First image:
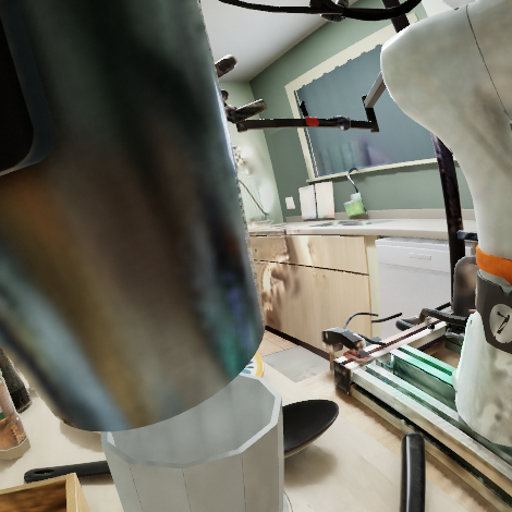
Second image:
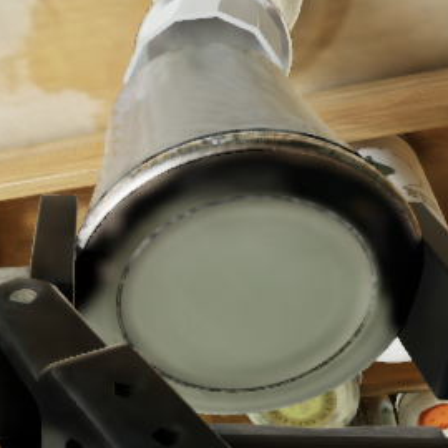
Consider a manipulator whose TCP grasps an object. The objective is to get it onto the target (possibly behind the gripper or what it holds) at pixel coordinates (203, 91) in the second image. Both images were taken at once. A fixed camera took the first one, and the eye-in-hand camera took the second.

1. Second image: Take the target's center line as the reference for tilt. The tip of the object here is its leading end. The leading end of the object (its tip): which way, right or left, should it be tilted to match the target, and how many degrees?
Right, 13°
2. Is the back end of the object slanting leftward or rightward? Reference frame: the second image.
It slants rightward.
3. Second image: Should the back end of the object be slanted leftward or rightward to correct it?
It should be slanted leftward.
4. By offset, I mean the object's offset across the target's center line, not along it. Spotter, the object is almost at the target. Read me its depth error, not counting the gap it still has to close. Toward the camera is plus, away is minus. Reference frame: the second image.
-5 mm
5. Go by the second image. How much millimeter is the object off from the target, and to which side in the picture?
3 mm to the right
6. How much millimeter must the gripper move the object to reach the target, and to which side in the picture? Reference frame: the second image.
3 mm to the left
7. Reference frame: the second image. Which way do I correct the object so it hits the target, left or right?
left
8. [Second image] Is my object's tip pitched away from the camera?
No.
